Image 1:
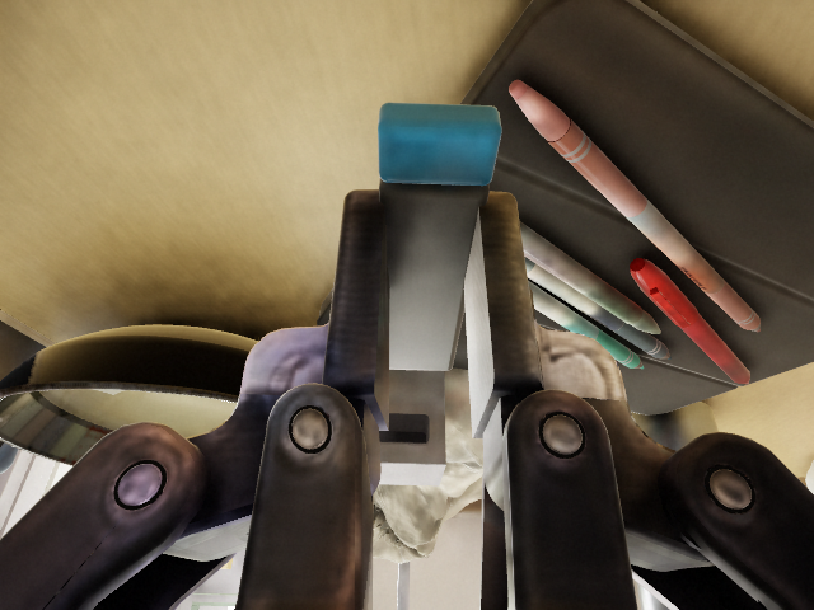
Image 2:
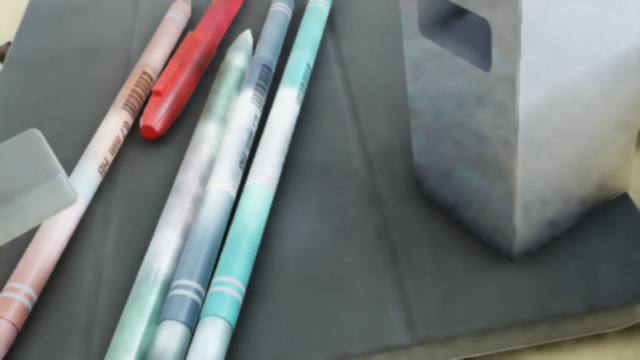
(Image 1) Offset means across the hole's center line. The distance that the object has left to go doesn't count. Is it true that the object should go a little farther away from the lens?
Yes
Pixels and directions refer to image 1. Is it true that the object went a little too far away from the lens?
No
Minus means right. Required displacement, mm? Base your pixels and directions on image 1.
4.4 mm
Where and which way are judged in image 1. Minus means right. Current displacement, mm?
-4.4 mm
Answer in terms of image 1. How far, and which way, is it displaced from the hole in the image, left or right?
4.4 mm right
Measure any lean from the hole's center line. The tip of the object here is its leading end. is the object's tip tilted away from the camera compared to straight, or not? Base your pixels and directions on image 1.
no
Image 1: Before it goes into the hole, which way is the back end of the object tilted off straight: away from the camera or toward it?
The back end is tilted 5° away from the camera.
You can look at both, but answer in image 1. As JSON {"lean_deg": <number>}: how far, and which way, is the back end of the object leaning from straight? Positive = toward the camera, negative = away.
{"lean_deg": -5}
